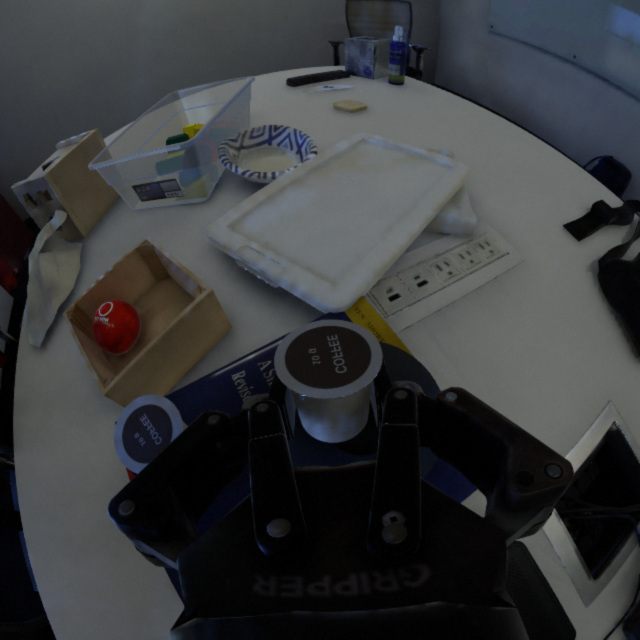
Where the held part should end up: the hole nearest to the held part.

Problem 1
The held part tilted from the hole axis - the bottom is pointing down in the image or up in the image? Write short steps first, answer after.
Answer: Bottom at (334,413)
30 mm back along its center line: (330,379)
If it were straight, that would be at (333,397)
The difference has a component of 19.2 px up in the image
At about 2.0 px/mm, that's 19.2 / 2.0 = 9.6 mm
Its tail end leans asin(9.6 / 30) = 19° that way, so its bottom points down in the image
Answer: down
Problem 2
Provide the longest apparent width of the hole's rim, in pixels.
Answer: 78 px
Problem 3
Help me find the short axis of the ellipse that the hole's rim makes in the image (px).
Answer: 75 px
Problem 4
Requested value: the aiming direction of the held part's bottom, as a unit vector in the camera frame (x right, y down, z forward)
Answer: [0.09, 0.77, 0.63]
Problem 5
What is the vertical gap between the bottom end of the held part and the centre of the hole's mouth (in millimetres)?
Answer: 6.7 mm
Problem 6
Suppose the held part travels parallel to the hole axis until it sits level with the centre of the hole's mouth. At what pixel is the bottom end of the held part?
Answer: (334,416)
